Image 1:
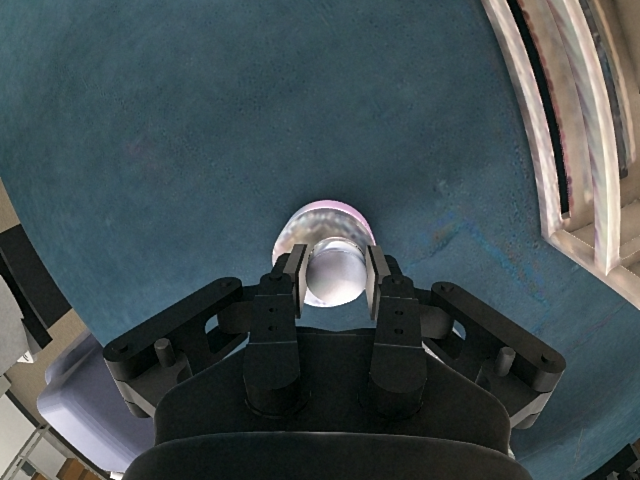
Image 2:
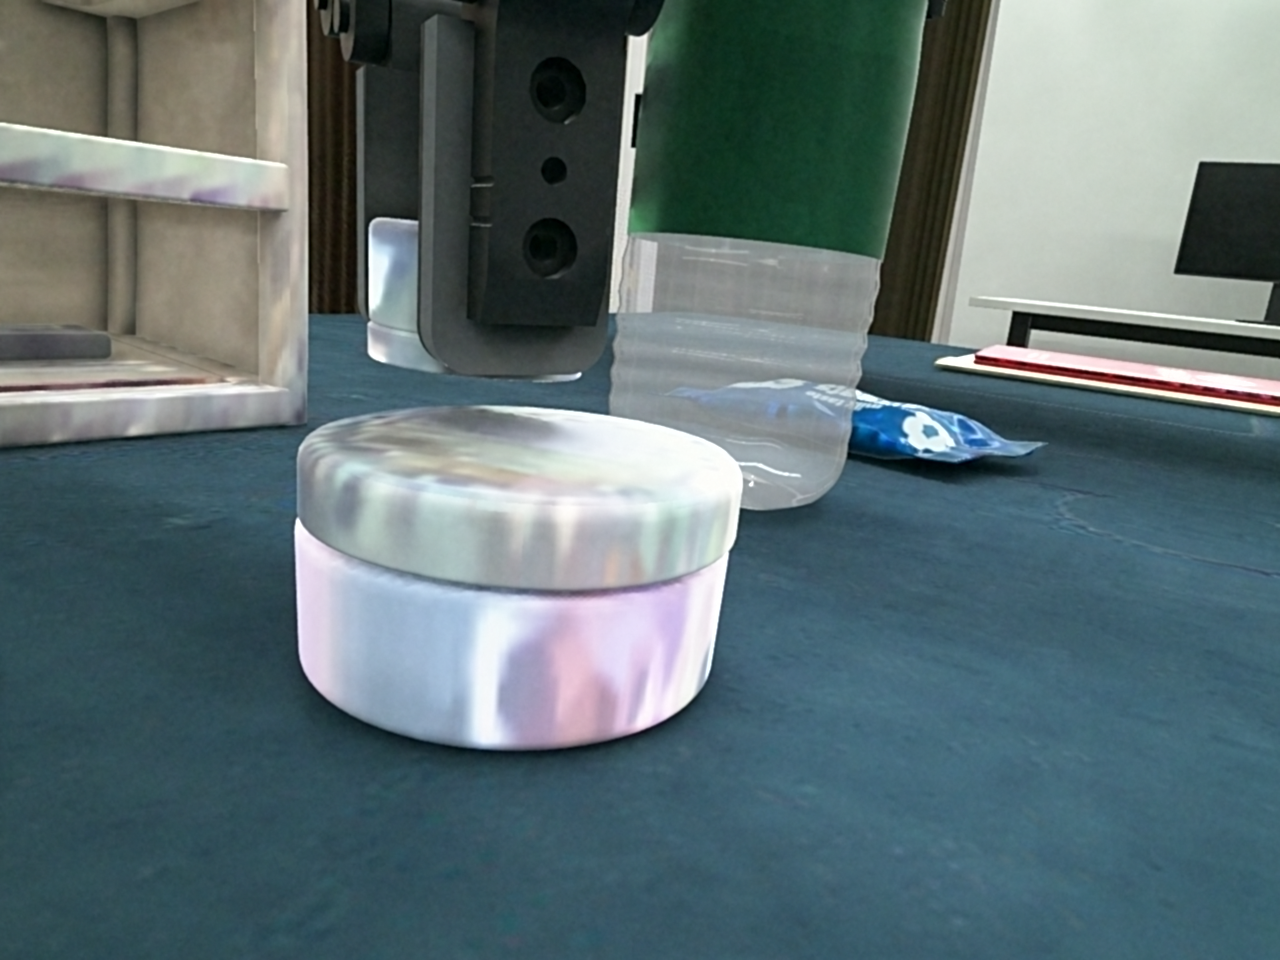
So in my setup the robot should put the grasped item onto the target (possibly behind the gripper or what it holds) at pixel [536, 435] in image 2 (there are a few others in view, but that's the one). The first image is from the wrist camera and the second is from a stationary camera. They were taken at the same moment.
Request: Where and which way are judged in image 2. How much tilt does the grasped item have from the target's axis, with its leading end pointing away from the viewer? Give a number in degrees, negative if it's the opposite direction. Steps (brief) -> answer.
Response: If it were straight, the grasped item would be seen about 82° from end-on
It's seen about 82° from end-on
Its rear end leans 82 - 82 = 0°
Final answer: 0

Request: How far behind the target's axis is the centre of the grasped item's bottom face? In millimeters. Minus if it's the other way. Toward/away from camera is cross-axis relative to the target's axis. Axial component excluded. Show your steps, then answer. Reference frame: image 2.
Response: Image 2: leading end at [477, 368], target at [536, 435]
Image 1: leading end at [336, 262], target at [321, 265]
Let g be the gap along the axis, d the offset away from image 2's camera, and s the offset to the right in image 2
s ≈ -8.7 mm
In image 2 it looks 8.8 mm out along the axis: 0.98 g + 0.2 d + 0.01 s = 8.8
In image 1 it looks 7.7 mm across the axis (right is positive): 0.97 d - 0.23 s = 7.7
Solving: g = 7.9 mm, d = 5.9 mm
Final answer: 5.9

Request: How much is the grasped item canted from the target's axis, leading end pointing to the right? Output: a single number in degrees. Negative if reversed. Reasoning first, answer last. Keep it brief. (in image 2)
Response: Leading end at [477, 368]
10 mm back along its center line: [480, 296]
If it were straight, that would be at [480, 296]
The difference has a component of 0.3 px to the left
At about 7.35 px/mm, that's 0.3 / 7.35 = 0.0 mm
Its rear end leans asin(0.0 / 10) = 0° that way
Final answer: 0
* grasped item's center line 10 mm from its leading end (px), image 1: [336, 270]
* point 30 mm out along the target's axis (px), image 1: [318, 293]
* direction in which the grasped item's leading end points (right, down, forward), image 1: [0.07, -0.35, 0.93]
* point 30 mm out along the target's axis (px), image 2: [551, 210]
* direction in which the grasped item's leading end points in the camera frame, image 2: [-0.09, 0.96, 0.25]
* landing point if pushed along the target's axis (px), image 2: [474, 422]
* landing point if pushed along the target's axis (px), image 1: [337, 256]
